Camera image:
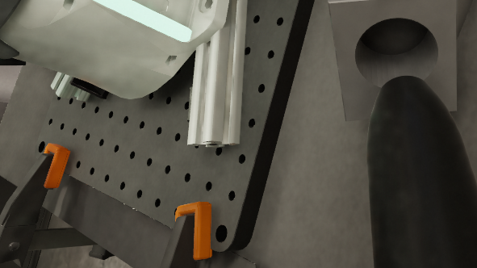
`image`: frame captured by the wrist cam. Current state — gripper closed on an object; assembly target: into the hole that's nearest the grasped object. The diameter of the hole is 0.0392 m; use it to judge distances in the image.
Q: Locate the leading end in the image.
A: [404, 95]

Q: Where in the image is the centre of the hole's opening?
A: [396, 55]

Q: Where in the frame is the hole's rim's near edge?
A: [391, 18]

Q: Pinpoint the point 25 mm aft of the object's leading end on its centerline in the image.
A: [411, 132]

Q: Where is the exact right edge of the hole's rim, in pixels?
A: [438, 49]

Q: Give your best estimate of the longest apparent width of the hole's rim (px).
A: 84

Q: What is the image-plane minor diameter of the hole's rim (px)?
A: 71

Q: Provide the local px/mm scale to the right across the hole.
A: 2.1

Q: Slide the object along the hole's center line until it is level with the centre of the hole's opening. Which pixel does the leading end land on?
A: [402, 81]

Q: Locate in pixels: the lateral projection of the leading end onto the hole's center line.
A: [398, 69]

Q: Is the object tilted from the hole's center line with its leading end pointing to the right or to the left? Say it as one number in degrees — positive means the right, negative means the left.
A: -1

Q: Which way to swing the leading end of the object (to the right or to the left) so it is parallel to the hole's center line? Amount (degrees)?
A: 1° right

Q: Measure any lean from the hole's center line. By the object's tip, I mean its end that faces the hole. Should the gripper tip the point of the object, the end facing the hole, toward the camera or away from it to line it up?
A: Away from it

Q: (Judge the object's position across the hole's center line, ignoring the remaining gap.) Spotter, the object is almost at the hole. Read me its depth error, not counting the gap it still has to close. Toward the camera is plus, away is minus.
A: -14.9 mm

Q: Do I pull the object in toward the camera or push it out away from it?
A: Pull it in toward the camera, 14.9 mm.
